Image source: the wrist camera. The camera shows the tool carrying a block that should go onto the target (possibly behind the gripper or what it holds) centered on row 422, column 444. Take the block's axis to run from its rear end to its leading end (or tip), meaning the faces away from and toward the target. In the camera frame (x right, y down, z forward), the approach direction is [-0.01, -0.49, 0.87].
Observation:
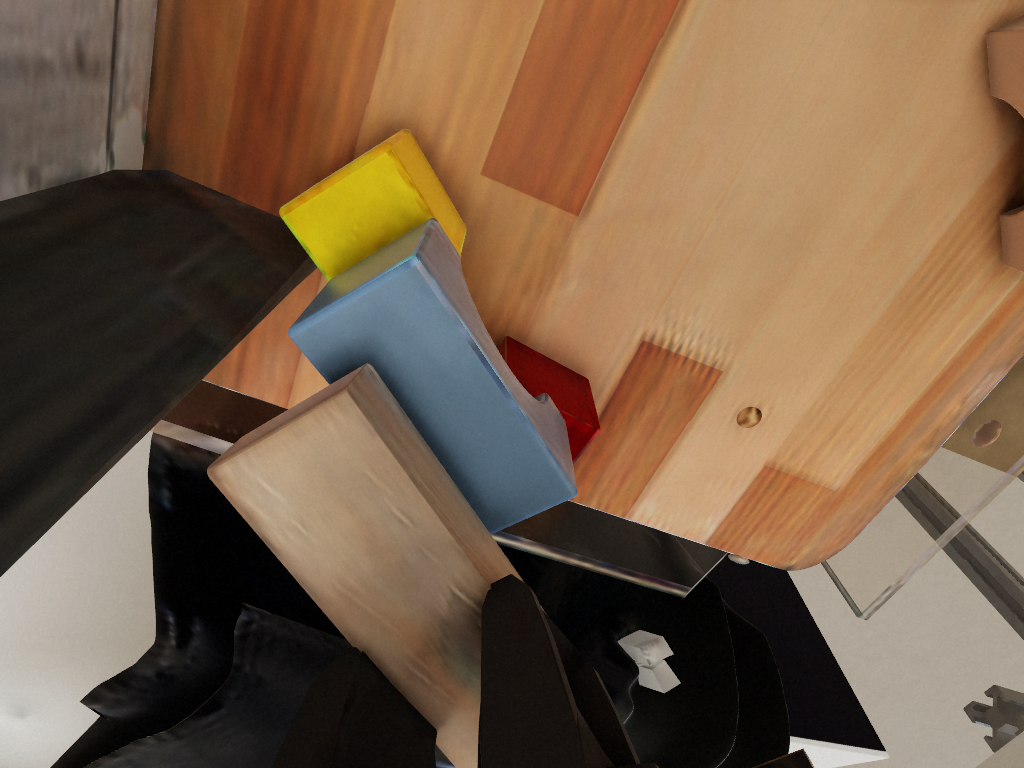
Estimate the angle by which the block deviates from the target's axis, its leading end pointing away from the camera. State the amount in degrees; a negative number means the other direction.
+9
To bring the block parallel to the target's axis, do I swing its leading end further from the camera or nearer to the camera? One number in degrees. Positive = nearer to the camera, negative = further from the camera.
+9
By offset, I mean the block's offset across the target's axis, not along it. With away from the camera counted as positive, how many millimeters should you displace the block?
-29.2 mm
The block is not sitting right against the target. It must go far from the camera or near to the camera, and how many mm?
Near to the camera, by 29.2 mm.
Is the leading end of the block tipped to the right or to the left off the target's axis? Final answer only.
Right
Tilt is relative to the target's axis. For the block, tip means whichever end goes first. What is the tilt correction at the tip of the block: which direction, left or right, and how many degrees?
Left, 4°
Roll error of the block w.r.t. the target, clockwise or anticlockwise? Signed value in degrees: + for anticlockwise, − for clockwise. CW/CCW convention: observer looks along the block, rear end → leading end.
+1
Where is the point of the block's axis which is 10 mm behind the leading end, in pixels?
[433, 613]
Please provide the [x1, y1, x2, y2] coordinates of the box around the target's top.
[280, 251, 582, 549]
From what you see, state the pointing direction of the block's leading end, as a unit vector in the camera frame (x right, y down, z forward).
[0.03, -0.33, 0.94]
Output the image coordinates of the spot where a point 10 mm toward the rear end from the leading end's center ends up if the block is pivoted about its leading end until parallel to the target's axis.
[436, 620]
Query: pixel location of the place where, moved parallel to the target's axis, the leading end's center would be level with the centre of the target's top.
[447, 534]
